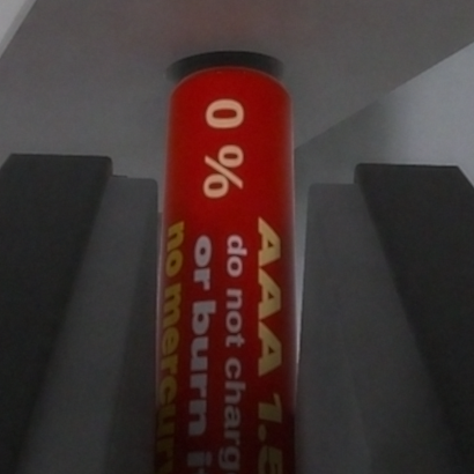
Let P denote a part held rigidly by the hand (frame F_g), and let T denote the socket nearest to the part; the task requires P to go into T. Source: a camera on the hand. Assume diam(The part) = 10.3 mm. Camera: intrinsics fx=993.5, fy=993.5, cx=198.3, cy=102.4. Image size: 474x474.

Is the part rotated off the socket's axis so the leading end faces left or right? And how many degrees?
Right, 3 degrees
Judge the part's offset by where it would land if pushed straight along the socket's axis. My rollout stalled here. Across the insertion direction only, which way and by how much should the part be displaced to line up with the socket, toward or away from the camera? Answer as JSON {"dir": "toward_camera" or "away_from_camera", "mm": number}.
{"dir": "away_from_camera", "mm": 3}
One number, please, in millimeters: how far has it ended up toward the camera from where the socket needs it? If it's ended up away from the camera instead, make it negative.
+3 mm
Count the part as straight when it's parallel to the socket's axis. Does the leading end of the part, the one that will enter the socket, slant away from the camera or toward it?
away
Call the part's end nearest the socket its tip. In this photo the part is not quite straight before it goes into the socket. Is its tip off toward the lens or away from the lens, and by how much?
Away from the lens, 12°
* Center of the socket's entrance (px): (224, 74)
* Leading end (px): (230, 93)
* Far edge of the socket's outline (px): (226, 96)
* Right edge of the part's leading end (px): (292, 93)
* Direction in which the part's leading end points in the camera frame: [0.03, -0.85, 0.53]
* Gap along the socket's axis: 3 mm
